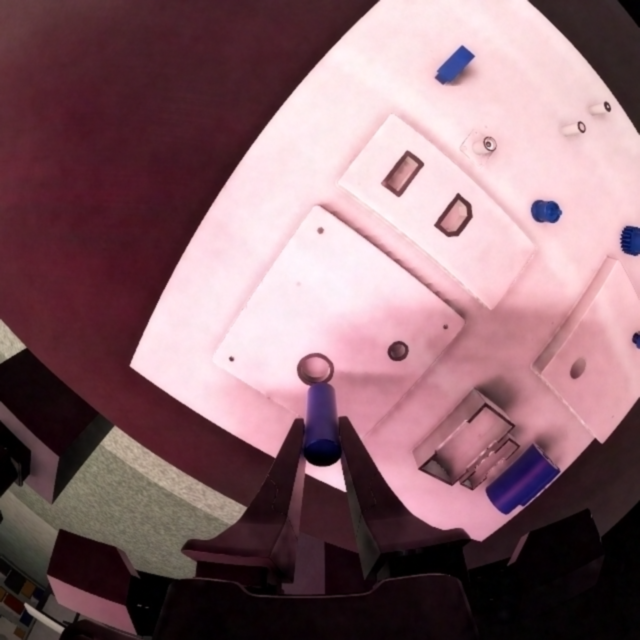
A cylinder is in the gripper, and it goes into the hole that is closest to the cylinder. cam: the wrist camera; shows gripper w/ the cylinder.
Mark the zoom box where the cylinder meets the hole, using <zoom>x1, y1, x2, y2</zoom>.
<zoom>260, 320, 400, 460</zoom>
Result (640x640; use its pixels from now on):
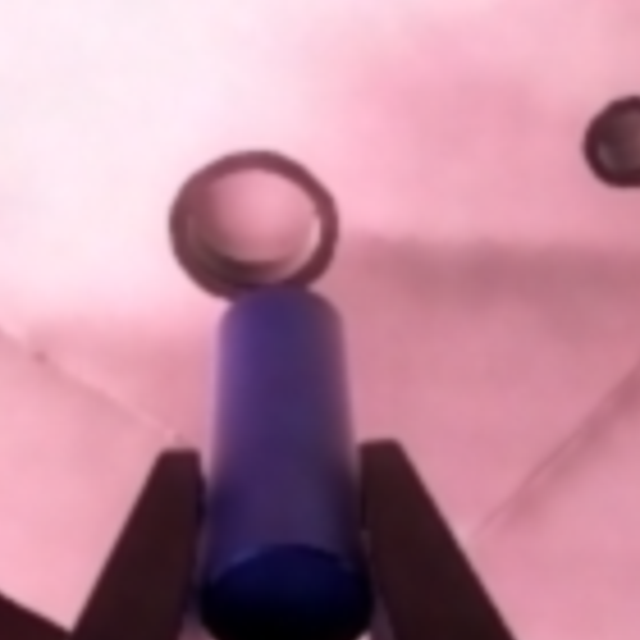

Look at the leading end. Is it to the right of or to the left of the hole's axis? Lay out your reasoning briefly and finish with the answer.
Leading end at [281, 340], hole at [253, 230]
Gap along the axis ≈ 16.8 mm
Pushed straight in, it lands at [281, 273]
Its miss has a component of 27.8 px right
Scale that way ≈ 7.74 px/mm
Offset = 27.8 / 7.74 = 3.6 mm
So: right

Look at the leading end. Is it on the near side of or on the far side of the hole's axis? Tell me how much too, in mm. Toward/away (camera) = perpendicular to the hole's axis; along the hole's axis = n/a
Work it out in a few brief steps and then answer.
Leading end at [281, 340], hole at [253, 230]
Gap along the axis ≈ 16.8 mm
Pushed straight in, it lands at [281, 273]
Its miss has a component of 42.0 px to the far side
Scale that way ≈ 6.8 px/mm
Offset = 42.0 / 6.8 = 6.2 mm
So: 6.2 mm to the far side

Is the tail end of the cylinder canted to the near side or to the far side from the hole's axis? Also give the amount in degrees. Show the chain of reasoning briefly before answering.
Leading end at [281, 340]
30 mm back along its center line: [283, 487]
If it were straight, that would be at [281, 491]
The difference has a component of 3.4 px to the near side
At about 7.64 px/mm, that's 3.4 / 7.64 = 0.4 mm
Its tail end leans asin(0.4 / 30) = 1° that way, so its leading end points to the far side
So: 1 degree to the near side

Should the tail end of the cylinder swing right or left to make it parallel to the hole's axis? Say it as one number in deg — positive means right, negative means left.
0

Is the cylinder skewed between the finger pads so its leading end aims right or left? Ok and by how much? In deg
1 degree right

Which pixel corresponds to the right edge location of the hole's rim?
[320, 231]

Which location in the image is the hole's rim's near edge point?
[254, 170]

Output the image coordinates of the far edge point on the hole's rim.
[253, 288]

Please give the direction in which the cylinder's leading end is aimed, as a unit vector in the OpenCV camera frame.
[0.00, -0.30, 0.95]

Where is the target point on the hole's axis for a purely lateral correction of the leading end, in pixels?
[251, 295]
